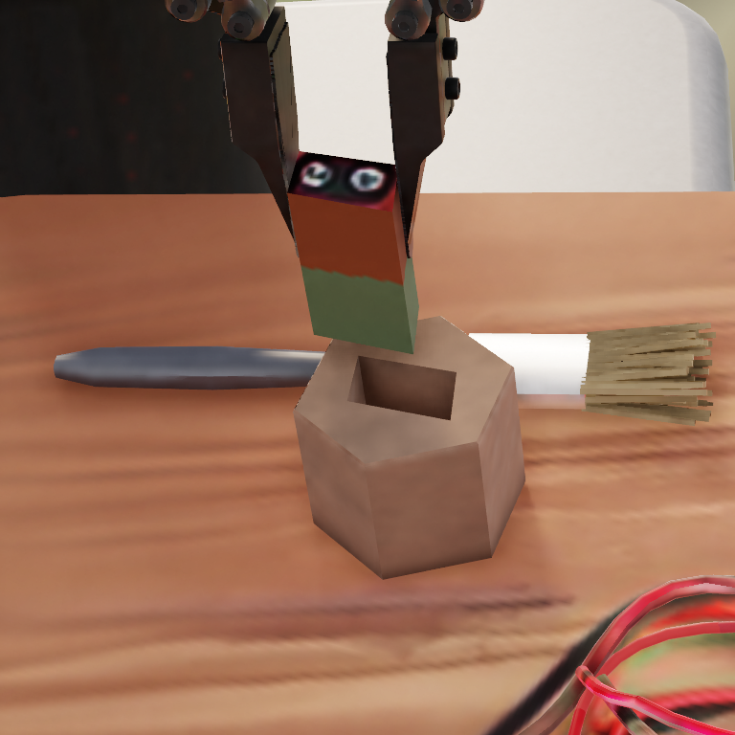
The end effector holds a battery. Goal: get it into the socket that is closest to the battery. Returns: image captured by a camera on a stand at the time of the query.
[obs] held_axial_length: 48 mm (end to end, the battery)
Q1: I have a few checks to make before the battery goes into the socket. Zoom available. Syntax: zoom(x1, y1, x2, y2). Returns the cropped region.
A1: zoom(170, 90, 550, 470)
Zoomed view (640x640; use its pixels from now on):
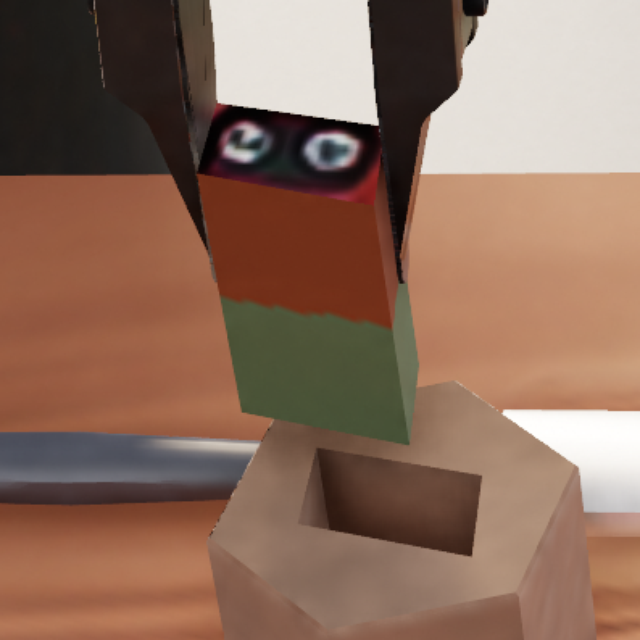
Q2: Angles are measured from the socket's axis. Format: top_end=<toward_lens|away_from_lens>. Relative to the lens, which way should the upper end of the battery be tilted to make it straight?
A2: top_end=away_from_lens
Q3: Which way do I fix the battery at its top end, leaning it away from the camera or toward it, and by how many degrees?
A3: Away from the camera, 4°
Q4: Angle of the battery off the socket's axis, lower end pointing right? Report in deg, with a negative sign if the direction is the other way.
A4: 0
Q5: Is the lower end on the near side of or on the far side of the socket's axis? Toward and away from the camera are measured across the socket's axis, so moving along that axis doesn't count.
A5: far side
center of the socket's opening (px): (392, 501)
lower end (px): (333, 390)
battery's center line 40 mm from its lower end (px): (300, 191)
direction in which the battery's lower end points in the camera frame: [0.12, 0.69, 0.72]
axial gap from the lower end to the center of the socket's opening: 9.8 mm
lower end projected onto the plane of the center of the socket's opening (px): (340, 439)
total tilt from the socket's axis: 4 degrees
